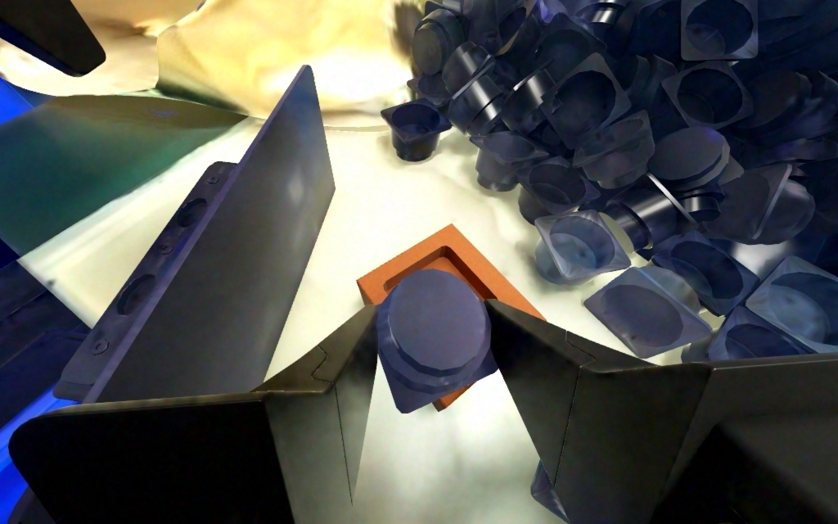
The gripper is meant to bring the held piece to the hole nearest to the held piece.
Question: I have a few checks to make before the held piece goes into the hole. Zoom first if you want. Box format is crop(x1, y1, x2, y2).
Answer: crop(260, 104, 680, 524)
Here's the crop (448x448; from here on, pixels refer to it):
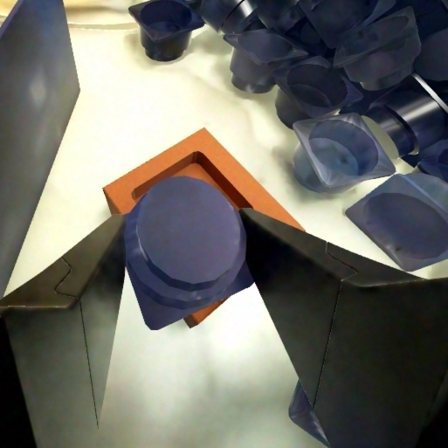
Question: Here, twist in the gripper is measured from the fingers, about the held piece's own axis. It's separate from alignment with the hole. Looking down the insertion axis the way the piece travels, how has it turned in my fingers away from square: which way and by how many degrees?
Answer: Counterclockwise, 19 degrees
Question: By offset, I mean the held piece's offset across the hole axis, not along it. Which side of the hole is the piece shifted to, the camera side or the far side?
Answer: The camera side, 27.9 mm.
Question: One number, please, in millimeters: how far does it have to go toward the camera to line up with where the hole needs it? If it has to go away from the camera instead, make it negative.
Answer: -27.9 mm
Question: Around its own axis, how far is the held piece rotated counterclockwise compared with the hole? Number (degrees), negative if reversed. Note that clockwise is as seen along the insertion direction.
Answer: -14
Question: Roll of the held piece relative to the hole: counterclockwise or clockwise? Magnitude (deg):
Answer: clockwise, 14°
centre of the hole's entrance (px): [192, 202]
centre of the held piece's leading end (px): [181, 251]
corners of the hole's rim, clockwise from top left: [128, 192], [198, 148], [258, 212], [184, 269]
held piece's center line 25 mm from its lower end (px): [187, 229]
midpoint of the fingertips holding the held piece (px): [179, 225]
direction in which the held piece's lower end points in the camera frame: [-0.04, 0.51, 0.86]
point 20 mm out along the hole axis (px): [197, 182]
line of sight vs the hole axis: 25°
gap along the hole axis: 14.9 mm
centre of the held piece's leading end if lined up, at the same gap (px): [196, 188]
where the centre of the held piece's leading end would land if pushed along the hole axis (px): [178, 260]
